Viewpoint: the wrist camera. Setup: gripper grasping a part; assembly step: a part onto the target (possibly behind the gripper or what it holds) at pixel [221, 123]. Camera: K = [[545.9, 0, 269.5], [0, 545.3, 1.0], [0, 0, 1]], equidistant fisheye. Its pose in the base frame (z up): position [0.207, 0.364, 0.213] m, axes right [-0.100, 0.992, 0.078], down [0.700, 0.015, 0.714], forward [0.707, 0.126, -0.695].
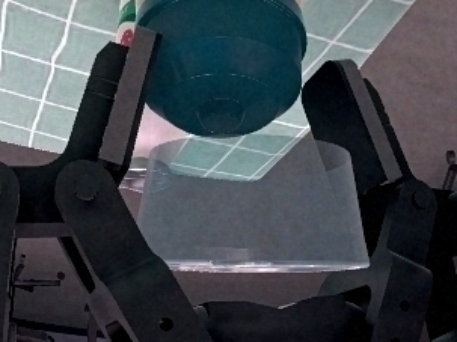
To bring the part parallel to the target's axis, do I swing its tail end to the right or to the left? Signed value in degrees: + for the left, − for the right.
-4

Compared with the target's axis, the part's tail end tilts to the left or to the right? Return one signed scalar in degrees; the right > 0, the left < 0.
-4

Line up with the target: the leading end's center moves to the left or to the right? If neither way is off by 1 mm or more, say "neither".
Left

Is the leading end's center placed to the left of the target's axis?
No

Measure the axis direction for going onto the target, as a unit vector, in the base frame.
[0.00, 0.00, -1.00]

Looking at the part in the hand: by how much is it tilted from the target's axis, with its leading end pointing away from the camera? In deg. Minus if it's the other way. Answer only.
-15

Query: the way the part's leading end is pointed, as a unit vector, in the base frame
[-0.26, 0.04, -0.97]

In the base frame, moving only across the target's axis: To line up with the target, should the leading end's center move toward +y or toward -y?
-y

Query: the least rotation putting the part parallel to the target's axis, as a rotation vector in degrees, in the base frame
[-3, -15, 0]
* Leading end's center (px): (249, 160)
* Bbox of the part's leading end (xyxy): [148, 133, 350, 179]
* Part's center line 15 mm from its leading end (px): (249, 222)
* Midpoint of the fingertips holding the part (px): (238, 59)
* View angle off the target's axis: 58°
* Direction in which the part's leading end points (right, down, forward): [-0.01, -0.87, 0.49]
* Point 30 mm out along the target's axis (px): (226, 237)
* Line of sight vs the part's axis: 77°
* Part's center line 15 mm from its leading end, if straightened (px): (253, 218)
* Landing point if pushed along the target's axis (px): (247, 122)
